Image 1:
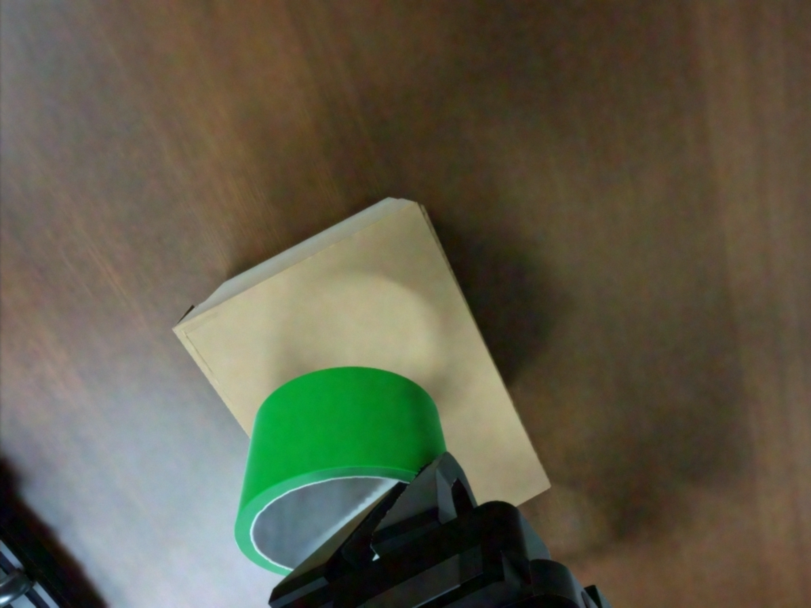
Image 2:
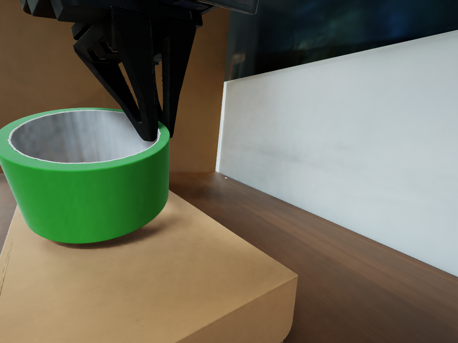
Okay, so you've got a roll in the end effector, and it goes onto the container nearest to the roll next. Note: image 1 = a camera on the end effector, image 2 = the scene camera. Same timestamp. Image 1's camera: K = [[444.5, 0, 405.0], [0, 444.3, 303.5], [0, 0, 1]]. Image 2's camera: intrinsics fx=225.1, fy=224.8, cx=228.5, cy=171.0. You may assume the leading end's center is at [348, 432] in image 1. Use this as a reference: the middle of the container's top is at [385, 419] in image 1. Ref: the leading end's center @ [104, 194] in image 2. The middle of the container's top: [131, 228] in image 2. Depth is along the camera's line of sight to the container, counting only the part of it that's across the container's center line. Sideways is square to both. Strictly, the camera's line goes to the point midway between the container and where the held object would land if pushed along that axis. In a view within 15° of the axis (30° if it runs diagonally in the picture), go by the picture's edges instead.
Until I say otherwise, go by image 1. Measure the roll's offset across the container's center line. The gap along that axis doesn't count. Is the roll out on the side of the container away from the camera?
No

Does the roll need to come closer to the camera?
No.

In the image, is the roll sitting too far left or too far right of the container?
Left

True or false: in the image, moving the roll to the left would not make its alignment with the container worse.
False

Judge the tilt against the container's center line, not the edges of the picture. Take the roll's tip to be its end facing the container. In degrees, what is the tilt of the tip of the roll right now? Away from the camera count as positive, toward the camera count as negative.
-20.7°

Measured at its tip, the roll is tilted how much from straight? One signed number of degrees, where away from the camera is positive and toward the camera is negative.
-20.7°
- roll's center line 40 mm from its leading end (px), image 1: [350, 510]
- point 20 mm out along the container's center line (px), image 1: [389, 440]
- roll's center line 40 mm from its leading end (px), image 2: [95, 144]
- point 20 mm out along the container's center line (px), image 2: [132, 202]
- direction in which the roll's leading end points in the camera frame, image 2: [-0.16, 0.84, 0.52]
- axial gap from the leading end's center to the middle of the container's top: 22.7 mm
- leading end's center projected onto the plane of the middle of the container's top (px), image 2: [103, 223]
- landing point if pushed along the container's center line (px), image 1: [346, 409]
